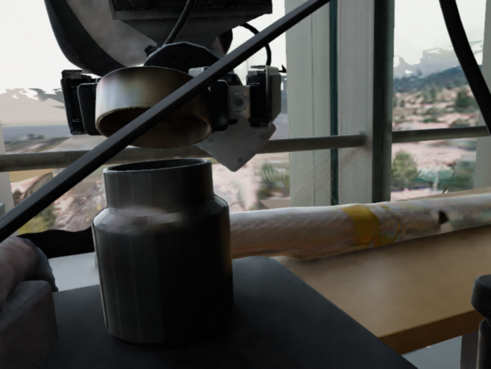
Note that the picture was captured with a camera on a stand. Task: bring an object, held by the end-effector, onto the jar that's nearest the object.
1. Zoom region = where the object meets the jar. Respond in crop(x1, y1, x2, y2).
crop(10, 10, 230, 230)
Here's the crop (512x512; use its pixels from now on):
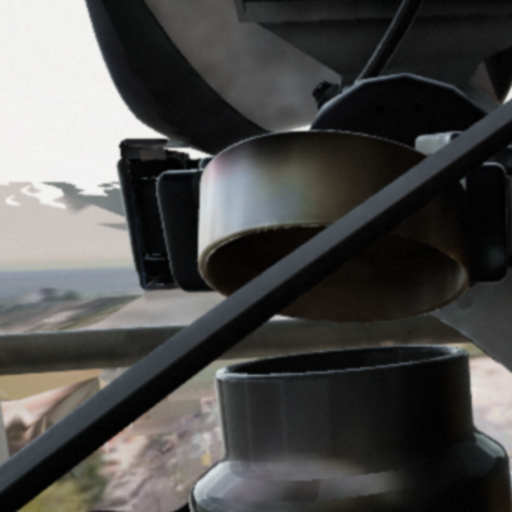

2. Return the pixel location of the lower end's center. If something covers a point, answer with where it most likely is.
(341, 281)

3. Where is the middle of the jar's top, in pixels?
(347, 356)

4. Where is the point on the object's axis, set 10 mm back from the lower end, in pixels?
(341, 231)

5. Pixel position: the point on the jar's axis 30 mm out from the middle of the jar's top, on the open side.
(332, 192)

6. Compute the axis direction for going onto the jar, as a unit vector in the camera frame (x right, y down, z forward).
[0.05, 0.99, 0.17]

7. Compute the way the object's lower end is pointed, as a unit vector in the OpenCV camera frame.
[0.07, 0.97, -0.22]

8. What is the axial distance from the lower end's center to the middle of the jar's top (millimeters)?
13.9

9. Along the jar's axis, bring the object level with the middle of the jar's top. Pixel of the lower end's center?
(348, 356)

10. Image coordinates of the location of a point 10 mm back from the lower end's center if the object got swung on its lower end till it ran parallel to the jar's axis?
(337, 226)

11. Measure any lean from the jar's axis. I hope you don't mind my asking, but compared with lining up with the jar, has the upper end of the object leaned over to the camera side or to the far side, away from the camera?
Far side

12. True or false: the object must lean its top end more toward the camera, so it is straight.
True

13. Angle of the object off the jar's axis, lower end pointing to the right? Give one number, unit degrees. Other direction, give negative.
-4

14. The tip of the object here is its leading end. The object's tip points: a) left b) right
a

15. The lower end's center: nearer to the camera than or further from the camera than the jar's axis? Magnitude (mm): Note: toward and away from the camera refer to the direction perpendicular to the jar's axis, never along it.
Hard to tell from this view: somewhere between 10.0 mm nearer and 3.0 mm further. I'd look again from closer, or from another side.

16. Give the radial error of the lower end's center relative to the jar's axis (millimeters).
0.3
